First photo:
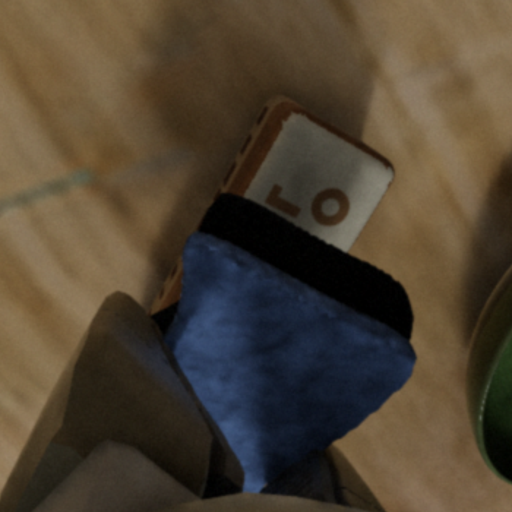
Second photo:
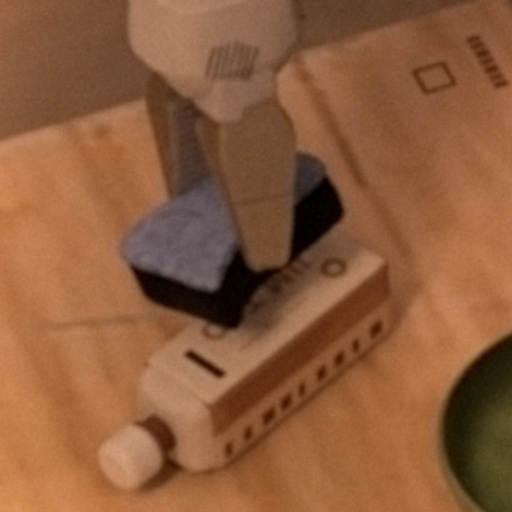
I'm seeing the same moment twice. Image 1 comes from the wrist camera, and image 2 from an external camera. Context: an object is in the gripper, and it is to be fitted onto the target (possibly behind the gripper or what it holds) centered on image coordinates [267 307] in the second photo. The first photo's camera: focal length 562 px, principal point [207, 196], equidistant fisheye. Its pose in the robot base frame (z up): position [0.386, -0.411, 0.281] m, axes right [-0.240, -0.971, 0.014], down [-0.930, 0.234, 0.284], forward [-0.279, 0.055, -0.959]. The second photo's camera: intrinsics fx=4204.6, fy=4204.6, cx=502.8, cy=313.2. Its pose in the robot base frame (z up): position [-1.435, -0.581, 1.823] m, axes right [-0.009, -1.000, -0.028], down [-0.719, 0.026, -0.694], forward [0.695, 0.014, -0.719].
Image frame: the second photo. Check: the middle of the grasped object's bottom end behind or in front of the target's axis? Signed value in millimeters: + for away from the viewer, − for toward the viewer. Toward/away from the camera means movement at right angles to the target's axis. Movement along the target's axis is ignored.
3.7
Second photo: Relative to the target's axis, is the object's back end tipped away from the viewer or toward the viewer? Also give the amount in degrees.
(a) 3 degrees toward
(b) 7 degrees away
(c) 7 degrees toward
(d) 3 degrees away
d
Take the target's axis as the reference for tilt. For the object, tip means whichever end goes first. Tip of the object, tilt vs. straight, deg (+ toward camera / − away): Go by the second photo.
3°
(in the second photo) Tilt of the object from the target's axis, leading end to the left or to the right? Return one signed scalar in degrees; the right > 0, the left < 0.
16
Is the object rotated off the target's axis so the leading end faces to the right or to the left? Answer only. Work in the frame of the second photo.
right
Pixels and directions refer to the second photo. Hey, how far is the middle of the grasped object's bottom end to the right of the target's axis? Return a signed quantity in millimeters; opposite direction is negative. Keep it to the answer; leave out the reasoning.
-9.5
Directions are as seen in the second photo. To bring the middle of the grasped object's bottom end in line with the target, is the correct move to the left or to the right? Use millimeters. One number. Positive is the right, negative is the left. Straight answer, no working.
9.5
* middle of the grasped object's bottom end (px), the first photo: [239, 341]
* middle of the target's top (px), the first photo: [256, 293]
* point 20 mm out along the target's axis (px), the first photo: [261, 315]
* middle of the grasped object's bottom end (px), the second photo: [245, 256]
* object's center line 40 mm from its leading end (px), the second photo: [221, 208]
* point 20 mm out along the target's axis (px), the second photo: [264, 283]
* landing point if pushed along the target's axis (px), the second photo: [250, 304]
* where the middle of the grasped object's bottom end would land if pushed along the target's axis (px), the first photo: [233, 293]
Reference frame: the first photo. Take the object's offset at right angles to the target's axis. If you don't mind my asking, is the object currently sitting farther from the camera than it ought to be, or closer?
closer
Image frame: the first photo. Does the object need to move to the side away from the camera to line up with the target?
Yes
